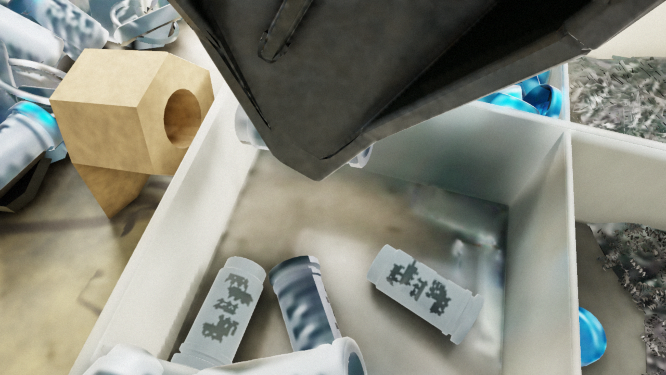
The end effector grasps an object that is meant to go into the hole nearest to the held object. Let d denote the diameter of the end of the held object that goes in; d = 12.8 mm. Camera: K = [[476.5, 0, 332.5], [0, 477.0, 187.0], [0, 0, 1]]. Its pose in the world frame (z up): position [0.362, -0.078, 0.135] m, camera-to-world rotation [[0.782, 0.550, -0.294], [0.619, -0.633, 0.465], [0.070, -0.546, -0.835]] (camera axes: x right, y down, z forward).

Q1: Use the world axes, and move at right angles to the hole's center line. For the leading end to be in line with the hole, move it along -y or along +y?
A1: +y
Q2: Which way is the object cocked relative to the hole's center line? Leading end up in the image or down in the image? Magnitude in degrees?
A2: up, 2 degrees
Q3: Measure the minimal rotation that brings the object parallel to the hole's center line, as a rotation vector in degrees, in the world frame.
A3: [0, -2, 1]
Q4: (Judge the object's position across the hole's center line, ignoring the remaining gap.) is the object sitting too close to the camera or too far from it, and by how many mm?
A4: too close to the camera, 2.5 mm
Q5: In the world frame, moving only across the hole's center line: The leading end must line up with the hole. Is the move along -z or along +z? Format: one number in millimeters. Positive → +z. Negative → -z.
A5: -2.5
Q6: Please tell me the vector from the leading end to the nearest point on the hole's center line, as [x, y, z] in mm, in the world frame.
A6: [0.4, 1.0, -2.5]
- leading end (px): [246, 119]
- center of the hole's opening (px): [183, 118]
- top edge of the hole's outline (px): [185, 88]
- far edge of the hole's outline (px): [201, 120]
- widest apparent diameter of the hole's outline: 60 px
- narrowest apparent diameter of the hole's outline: 38 px
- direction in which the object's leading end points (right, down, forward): [-0.94, -0.16, 0.32]
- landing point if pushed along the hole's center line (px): [177, 113]
